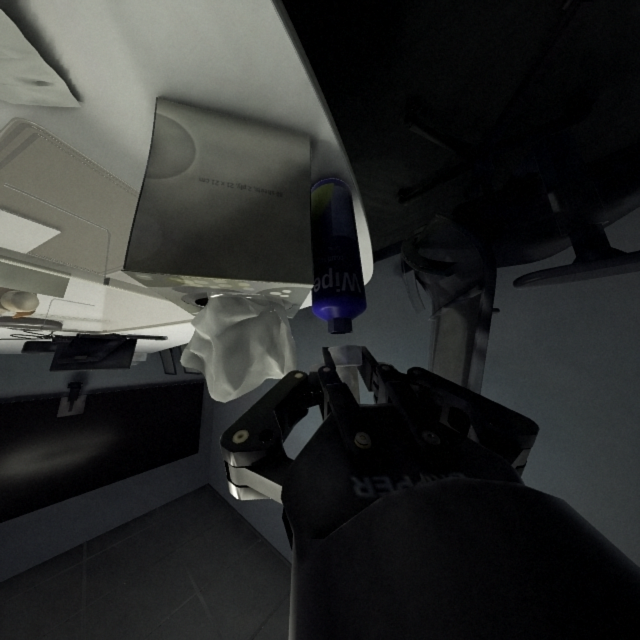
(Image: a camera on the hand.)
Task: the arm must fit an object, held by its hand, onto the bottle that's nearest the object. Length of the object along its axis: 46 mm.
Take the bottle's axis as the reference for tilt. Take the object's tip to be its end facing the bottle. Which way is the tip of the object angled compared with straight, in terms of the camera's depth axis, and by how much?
Away from the camera, 5°
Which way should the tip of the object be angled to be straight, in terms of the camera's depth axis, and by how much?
Toward the camera, 5°
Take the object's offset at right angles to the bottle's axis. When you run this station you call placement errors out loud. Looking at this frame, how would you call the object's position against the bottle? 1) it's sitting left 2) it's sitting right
2
